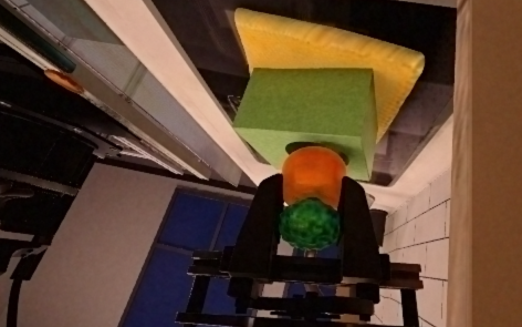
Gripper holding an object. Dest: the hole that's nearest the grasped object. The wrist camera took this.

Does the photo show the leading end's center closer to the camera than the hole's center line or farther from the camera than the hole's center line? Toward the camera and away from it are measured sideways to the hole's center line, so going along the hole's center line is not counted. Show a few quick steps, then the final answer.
Leading end at [315, 164], hole at [317, 156]
Gap along the axis ≈ 8.2 mm
Pushed straight in, it lands at [318, 152]
Its miss has a component of 4.4 px closer to the camera
Scale that way ≈ 0.61 px/mm
Offset = 4.4 / 0.61 = 7.2 mm
=> Closer
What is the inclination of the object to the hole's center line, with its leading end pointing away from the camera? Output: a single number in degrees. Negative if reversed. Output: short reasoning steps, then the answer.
If it were straight, the object would be seen about 71° from end-on
It's seen about 50° from end-on
Its back end leans 71 - 50 = 21° closer to the camera, so its leading end points farther from the camera
=> +21
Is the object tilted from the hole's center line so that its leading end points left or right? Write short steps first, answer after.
Leading end at [315, 164]
30 mm back along its center line: [312, 210]
If it were straight, that would be at [303, 215]
The difference has a component of 7.2 px right
At about 1.91 px/mm, that's 7.2 / 1.91 = 3.8 mm
Its back end leans asin(3.8 / 30) = 7° that way, so its leading end points left
=> Left
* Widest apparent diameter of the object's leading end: 58 px
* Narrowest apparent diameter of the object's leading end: 37 px
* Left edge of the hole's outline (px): [285, 148]
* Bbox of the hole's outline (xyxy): [285, 141, 349, 168]
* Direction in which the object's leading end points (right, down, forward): [0.03, -0.76, 0.65]
